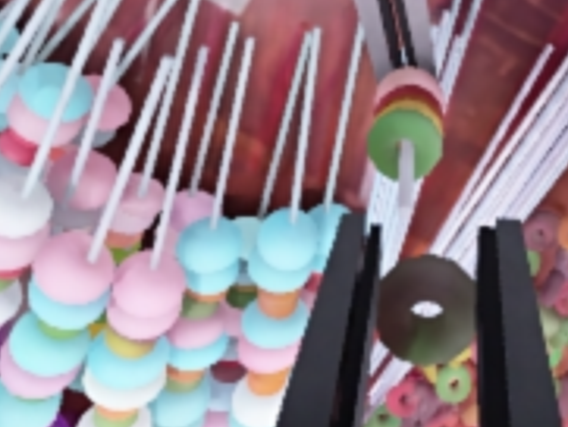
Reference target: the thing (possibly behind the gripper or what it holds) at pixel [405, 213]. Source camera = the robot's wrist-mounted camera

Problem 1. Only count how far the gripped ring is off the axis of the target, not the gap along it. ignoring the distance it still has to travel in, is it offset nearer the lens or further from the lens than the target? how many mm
further from the lens, 3.0 mm
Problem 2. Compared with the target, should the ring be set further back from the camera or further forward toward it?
Further forward
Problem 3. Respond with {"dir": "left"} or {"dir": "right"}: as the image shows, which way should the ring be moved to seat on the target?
{"dir": "left"}
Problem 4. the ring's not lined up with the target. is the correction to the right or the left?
to the left
